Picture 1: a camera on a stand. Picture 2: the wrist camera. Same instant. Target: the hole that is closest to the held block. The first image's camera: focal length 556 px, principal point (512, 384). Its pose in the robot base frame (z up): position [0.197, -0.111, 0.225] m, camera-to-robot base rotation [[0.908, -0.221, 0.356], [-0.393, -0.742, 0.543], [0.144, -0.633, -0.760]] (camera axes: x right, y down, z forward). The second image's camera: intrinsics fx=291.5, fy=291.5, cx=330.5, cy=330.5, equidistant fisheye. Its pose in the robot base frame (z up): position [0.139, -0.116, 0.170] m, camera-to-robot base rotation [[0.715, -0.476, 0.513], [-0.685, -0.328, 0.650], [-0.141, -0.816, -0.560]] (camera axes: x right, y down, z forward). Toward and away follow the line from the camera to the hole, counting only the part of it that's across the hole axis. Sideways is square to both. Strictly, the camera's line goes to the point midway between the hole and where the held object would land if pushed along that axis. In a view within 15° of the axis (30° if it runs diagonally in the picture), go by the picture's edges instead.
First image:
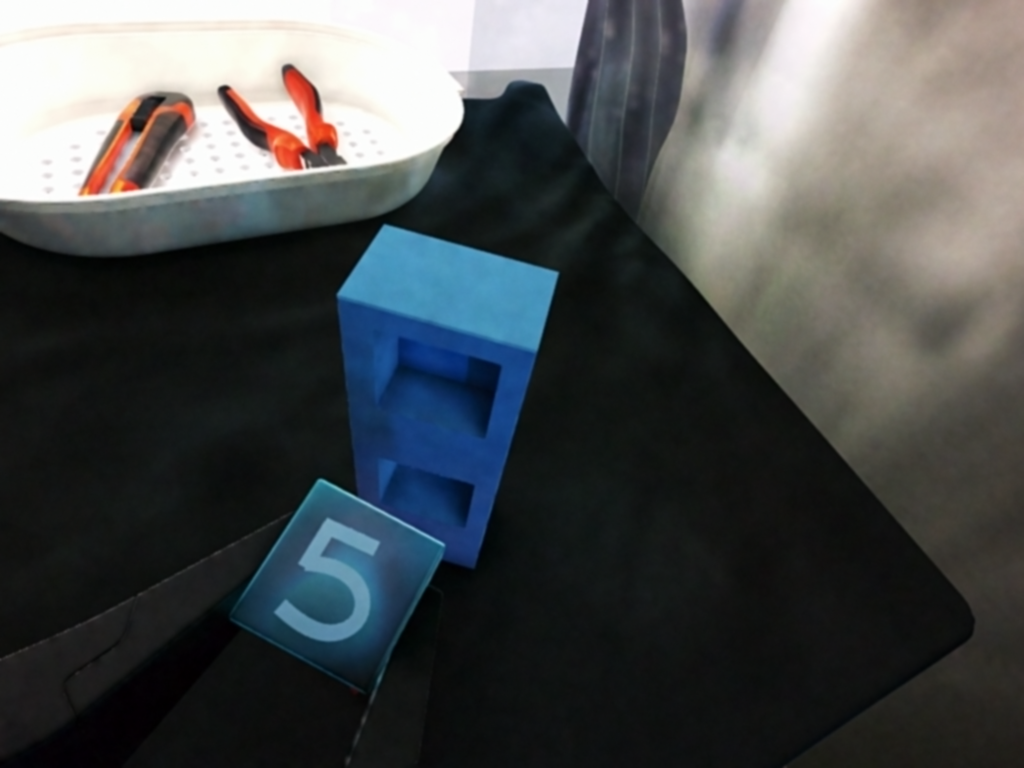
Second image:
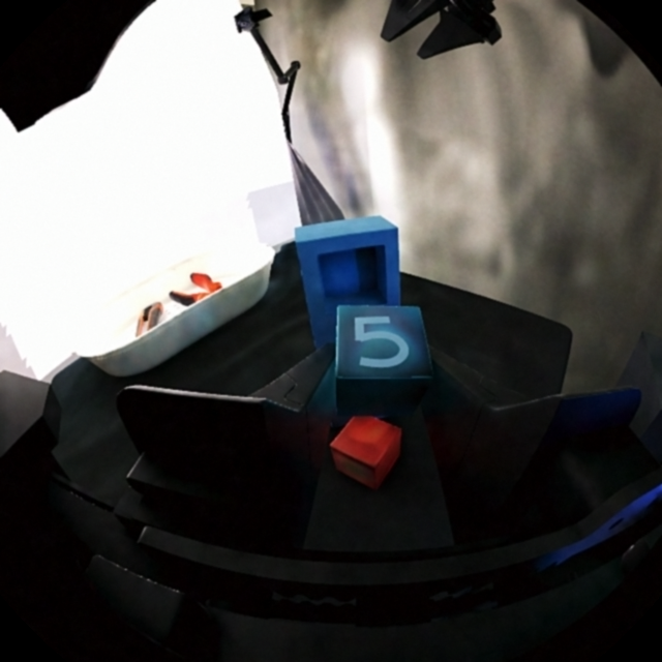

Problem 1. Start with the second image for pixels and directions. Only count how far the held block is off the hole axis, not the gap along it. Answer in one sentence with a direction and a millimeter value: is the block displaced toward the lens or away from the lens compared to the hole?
It is displaced 7 mm away from the lens.
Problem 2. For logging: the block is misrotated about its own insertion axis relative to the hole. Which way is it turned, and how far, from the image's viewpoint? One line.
clockwise 5 degrees
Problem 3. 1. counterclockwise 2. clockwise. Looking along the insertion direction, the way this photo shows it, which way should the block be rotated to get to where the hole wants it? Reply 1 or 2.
1
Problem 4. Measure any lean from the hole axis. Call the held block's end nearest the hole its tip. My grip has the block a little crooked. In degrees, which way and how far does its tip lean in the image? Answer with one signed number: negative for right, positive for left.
-16°
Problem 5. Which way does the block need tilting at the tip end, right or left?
Left
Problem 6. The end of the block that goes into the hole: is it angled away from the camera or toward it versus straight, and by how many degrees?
Toward the camera, 12°
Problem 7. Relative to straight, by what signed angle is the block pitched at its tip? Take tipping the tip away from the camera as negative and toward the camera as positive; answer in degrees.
+12°
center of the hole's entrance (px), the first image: (433, 388)
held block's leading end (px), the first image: (386, 521)
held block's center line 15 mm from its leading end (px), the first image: (350, 583)
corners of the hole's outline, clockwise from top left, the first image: (372, 328), (501, 364), (485, 439), (375, 408)
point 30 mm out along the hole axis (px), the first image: (392, 485)
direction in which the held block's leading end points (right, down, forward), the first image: [0.44, -0.81, 0.40]
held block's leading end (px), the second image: (375, 331)
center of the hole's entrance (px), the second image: (354, 280)
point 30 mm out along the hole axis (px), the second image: (369, 310)
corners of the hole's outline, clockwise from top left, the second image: (316, 254), (384, 244), (387, 303), (326, 314)
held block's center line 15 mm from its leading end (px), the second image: (377, 363)
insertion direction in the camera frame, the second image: [-0.13, -0.55, 0.83]
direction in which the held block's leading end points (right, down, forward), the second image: [0.03, -0.77, 0.63]
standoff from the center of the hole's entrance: 36 mm
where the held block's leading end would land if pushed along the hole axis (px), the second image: (356, 292)
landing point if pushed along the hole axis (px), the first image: (434, 404)
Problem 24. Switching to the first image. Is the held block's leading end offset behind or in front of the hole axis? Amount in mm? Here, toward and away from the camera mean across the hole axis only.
7 mm behind
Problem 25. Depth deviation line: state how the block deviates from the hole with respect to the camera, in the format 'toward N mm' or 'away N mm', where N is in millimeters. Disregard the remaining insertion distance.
away 7 mm
